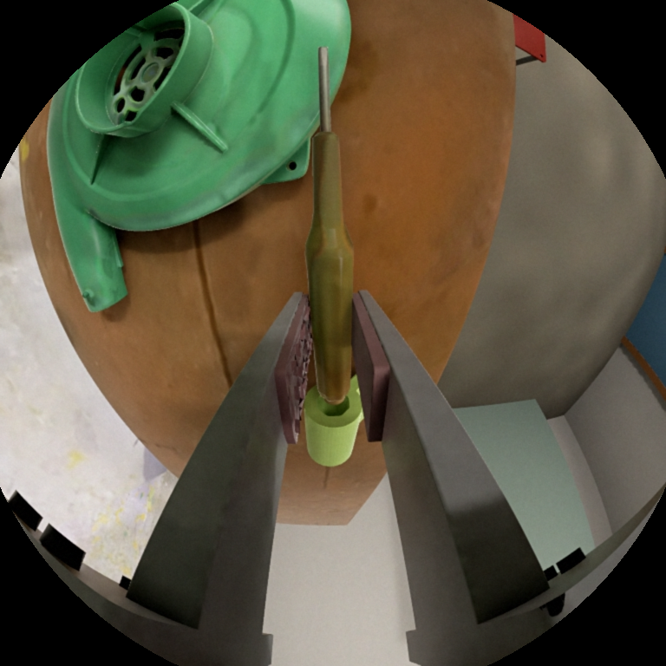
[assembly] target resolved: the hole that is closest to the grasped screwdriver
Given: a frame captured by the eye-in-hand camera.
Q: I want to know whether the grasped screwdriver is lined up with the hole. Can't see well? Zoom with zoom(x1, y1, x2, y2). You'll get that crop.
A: zoom(270, 300, 420, 450)
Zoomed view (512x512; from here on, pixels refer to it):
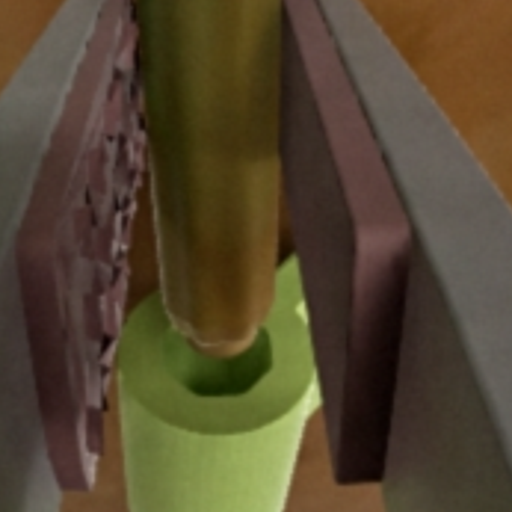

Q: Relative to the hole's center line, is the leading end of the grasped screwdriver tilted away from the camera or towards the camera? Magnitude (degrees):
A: Towards, 6 deg

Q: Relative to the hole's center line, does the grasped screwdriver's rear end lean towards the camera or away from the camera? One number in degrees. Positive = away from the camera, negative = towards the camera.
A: 6

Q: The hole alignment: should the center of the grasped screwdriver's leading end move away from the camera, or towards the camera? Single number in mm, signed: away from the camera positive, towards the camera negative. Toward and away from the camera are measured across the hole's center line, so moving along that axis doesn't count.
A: 3.7

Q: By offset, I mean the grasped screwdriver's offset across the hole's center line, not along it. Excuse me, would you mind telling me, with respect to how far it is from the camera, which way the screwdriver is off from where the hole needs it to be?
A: Too near the camera

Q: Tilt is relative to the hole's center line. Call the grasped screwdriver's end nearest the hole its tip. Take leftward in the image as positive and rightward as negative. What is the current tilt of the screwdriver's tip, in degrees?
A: -4°

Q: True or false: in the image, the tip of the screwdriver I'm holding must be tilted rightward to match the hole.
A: False

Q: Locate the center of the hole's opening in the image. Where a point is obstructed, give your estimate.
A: (217, 350)

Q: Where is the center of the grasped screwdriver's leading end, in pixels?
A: (219, 337)

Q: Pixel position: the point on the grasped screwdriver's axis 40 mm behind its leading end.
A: (211, 85)

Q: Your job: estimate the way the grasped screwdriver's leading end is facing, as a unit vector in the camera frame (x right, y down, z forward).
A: [0.03, 0.84, 0.54]

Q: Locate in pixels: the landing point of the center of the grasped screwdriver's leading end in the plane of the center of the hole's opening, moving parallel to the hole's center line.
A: (217, 370)

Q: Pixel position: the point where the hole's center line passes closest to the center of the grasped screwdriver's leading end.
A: (219, 316)

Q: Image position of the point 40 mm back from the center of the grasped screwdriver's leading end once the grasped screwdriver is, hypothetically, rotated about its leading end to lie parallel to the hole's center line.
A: (237, 109)

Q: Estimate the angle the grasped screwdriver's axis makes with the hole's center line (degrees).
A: 7 deg
